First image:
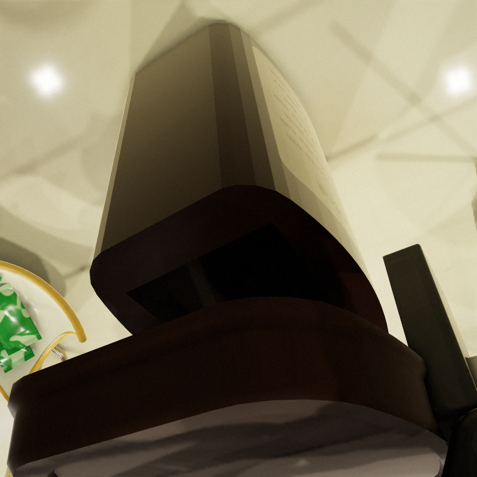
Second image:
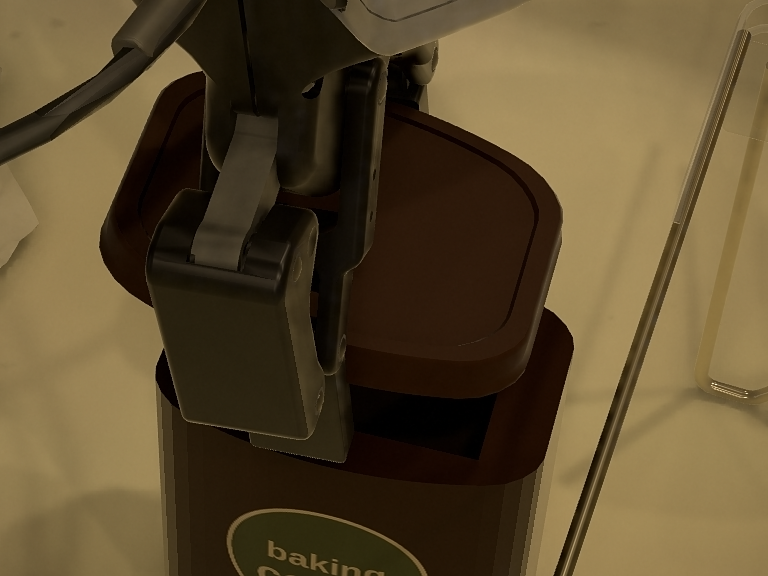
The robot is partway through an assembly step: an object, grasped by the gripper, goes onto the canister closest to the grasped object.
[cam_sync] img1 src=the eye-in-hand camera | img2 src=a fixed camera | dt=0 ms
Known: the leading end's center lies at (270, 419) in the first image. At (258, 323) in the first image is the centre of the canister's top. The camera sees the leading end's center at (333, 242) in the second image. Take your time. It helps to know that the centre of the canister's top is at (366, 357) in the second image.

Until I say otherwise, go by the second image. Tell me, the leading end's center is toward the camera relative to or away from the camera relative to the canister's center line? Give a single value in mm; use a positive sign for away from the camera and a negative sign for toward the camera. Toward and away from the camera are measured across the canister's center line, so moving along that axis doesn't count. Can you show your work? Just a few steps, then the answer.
The second image: leading end at (333, 242), canister at (366, 357)
The first image: leading end at (270, 419), canister at (258, 323)
Let g be the gap along the axis, d the offset away from the second image's camera, and s the offset to the right in the second image
s ≈ -8.9 mm
In the second image it looks 25.2 mm out along the axis: 0.62 g + 0.79 d + 0.01 s = 25.2
In the first image it looks 20.3 mm out along the axis: 0.81 g - 0.35 d + 0.46 s = 20.3
Solving: g = 32.8 mm, d = 6.3 mm
Final answer: 6.3
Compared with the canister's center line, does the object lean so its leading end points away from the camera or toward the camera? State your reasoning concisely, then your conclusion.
Leading end at (333, 242)
10 mm back along its center line: (339, 216)
If it were straight, that would be at (334, 212)
The difference has a component of 3.1 px toward the camera
At about 3.41 px/mm, that's 3.1 / 3.41 = 0.9 mm
Its rear end leans asin(0.9 / 10) = 5° that way, so its leading end points away from the camera
Final answer: Away
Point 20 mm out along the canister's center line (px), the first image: (267, 388)
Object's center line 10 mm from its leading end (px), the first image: (276, 470)
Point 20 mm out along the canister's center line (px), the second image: (369, 303)
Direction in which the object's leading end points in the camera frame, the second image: [-0.15, 0.55, 0.82]
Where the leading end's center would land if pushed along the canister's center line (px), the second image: (329, 334)
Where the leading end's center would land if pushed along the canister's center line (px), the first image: (254, 299)
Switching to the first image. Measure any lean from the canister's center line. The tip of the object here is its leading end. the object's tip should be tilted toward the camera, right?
no
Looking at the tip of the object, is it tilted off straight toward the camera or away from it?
Toward
